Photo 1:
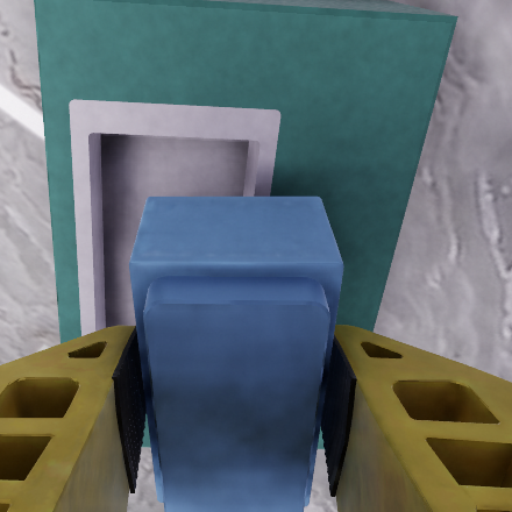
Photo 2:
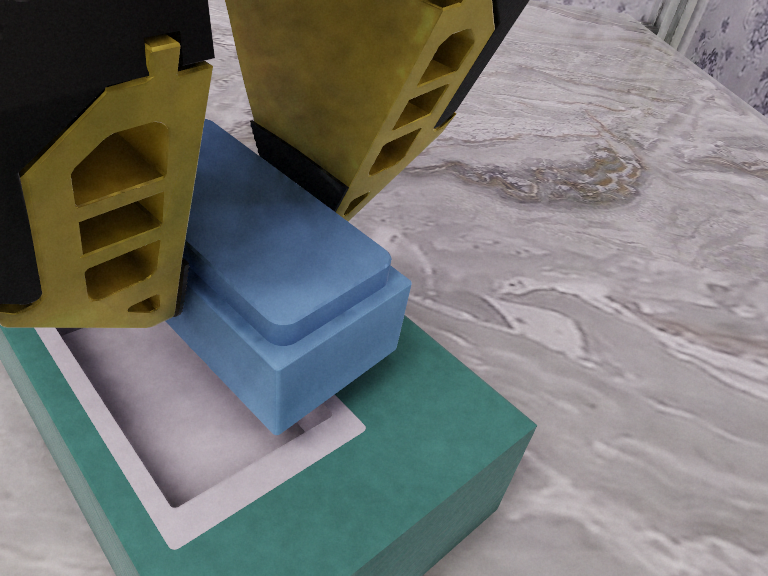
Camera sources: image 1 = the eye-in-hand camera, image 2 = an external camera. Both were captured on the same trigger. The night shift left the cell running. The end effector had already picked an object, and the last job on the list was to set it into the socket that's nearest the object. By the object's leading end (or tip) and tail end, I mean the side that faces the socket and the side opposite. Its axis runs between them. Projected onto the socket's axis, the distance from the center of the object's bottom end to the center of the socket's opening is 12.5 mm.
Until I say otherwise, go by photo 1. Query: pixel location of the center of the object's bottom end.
(232, 325)
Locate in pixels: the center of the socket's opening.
(169, 273)
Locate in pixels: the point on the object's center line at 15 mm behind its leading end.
(233, 385)
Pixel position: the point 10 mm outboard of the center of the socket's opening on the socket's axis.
(168, 301)
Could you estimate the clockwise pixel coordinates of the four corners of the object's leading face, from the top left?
(145, 195), (321, 195), (297, 422), (166, 420)
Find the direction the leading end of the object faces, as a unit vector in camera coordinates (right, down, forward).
[0.04, -0.48, 0.88]
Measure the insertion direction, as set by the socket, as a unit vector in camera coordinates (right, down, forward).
[-0.03, -0.42, 0.91]
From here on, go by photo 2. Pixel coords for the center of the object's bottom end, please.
(240, 295)
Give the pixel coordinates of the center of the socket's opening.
(175, 351)
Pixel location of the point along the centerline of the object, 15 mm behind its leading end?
(237, 241)
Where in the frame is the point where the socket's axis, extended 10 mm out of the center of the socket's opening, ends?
(171, 317)
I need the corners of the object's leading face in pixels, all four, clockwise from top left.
(92, 245), (215, 196), (398, 348), (276, 437)
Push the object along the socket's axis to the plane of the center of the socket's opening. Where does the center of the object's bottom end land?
(240, 337)
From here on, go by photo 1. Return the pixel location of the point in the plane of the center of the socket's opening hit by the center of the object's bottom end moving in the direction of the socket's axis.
(227, 288)
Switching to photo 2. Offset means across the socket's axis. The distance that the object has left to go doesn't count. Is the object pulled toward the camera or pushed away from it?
pushed
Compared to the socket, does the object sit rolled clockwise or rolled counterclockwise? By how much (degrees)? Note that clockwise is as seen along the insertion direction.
5 deg counterclockwise
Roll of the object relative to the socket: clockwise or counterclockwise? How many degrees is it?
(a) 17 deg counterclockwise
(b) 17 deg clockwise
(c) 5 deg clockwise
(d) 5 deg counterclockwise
d
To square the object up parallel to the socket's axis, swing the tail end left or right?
right
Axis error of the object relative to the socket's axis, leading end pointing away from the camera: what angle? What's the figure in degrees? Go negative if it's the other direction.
+5
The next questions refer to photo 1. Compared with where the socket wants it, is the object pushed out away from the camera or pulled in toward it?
Pushed out
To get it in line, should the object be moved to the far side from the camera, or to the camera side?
To the camera side, 5.1 mm.
